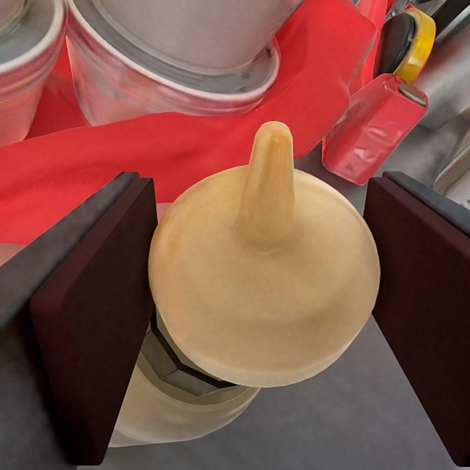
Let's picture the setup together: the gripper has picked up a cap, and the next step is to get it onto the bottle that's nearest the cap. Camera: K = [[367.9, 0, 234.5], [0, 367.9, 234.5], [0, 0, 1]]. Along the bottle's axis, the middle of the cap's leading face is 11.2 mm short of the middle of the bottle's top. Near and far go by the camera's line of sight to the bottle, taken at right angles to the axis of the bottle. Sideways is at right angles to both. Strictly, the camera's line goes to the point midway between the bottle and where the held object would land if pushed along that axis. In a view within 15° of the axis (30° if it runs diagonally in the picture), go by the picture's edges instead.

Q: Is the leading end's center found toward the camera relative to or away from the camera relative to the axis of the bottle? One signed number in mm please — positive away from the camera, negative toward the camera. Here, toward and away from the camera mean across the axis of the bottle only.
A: 3
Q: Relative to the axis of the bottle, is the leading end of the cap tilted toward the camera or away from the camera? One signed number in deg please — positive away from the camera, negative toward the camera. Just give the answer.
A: 18
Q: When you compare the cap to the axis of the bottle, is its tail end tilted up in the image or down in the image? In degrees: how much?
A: 19° up
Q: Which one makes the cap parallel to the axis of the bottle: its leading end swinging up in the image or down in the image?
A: Up
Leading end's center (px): (259, 282)
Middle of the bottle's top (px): (225, 303)
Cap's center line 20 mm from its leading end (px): (264, 229)
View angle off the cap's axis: 26°
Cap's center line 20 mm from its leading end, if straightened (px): (315, 239)
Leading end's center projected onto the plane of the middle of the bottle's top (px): (237, 300)
